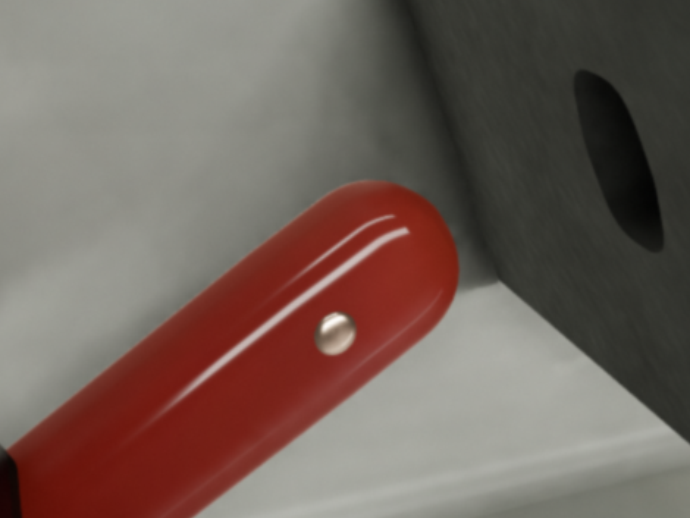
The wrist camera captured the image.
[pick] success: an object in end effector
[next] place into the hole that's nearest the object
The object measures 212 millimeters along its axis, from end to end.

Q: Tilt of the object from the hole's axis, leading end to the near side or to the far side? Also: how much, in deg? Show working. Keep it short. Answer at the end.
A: If it were straight, the object would be seen about 77° from end-on
It's seen about 76° from end-on
Its rear end leans 77 - 76 = 1° to the near side, so its leading end points to the far side
So: far side, 1°
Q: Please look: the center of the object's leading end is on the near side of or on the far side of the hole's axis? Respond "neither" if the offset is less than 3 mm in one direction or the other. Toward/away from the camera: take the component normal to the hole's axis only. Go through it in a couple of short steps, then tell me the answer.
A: Leading end at (439, 216), hole at (617, 162)
Gap along the axis ≈ 18.9 mm
Pushed straight in, it lands at (588, 143)
Its miss has a component of 17.5 px to the far side
Scale that way ≈ 3.38 px/mm
Offset = 17.5 / 3.38 = 5.2 mm
So: far side
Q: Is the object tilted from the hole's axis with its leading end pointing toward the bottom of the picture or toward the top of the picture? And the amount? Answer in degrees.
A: up, 12°
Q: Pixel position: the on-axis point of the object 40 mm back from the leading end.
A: (129, 460)
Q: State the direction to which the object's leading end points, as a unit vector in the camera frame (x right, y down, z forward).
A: [0.77, -0.58, 0.26]
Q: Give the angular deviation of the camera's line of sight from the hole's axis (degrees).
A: 68°
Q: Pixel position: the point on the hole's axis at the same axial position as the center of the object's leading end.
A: (463, 238)
